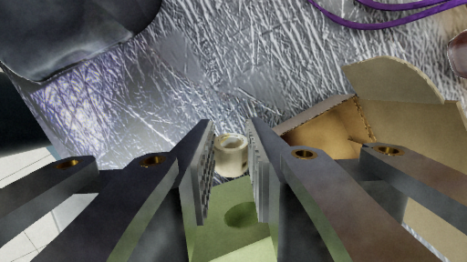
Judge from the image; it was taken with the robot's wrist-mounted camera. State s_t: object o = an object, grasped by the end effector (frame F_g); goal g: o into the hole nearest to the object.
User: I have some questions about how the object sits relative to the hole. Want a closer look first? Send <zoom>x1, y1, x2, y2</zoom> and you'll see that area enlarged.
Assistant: <zoom>170, 80, 310, 220</zoom>
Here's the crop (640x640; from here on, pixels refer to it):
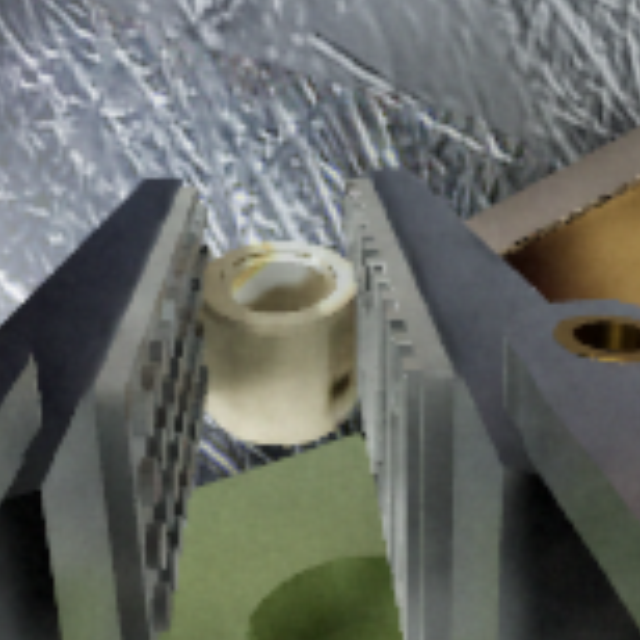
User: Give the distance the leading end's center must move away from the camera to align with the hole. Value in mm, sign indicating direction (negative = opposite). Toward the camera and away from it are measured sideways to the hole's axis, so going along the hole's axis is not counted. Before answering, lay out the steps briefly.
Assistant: Leading end at [281, 394], hole at [339, 609]
Gap along the axis ≈ 26.3 mm
Pushed straight in, it lands at [334, 588]
Its miss has a component of 22.0 px farther from the camera
Scale that way ≈ 4.53 px/mm
Offset = 22.0 / 4.53 = 4.9 mm
So: -4.9
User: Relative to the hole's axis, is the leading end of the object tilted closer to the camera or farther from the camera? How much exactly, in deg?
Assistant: 22 degrees farther
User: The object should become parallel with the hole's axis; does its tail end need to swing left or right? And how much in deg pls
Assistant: 11 degrees left
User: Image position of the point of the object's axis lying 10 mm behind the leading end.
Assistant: [279, 327]
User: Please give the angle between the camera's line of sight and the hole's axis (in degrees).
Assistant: 58
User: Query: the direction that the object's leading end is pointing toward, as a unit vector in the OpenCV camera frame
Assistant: [0.02, 0.87, 0.49]
